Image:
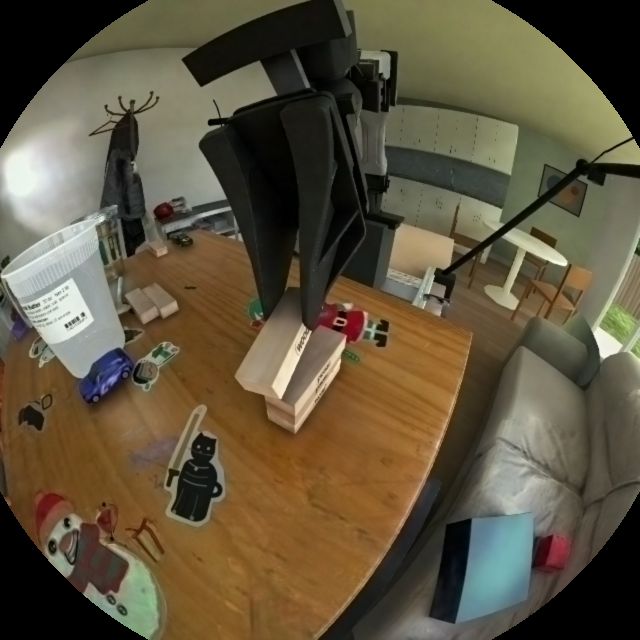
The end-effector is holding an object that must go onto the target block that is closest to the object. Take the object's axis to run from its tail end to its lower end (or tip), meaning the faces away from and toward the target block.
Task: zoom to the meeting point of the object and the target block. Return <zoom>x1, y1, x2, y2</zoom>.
<zoom>160, 260, 360, 460</zoom>
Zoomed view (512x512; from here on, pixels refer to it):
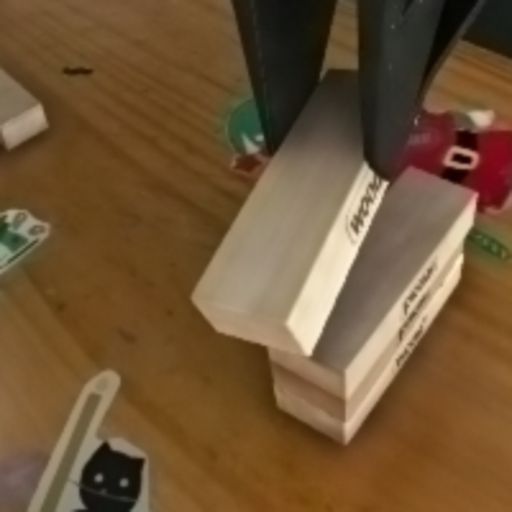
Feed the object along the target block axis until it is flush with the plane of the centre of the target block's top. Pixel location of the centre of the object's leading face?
(329, 269)
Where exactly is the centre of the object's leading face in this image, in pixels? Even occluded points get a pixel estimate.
(327, 212)
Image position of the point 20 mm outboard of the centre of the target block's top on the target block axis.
(384, 199)
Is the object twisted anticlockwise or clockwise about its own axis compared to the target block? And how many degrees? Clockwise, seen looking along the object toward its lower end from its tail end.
anticlockwise, 10°
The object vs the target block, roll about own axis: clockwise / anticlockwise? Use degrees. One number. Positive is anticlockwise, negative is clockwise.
+10
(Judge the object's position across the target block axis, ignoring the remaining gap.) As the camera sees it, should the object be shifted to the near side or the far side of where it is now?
the far side
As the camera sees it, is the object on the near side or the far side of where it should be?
the near side
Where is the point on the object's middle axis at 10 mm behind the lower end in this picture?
(315, 185)
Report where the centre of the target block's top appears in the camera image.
(382, 253)
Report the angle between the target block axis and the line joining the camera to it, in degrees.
43°
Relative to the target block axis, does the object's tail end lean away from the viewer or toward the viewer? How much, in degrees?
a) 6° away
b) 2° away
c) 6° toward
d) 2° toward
c
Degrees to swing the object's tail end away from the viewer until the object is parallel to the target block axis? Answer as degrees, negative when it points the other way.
+6
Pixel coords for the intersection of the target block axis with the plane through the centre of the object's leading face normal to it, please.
(384, 196)
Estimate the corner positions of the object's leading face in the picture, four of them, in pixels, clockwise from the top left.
(341, 106), (421, 112), (310, 359), (216, 332)
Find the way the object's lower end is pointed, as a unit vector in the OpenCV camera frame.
[0.19, 0.70, 0.69]
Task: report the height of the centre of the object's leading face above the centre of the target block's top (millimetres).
21 mm
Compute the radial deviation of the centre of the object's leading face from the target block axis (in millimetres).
15 mm
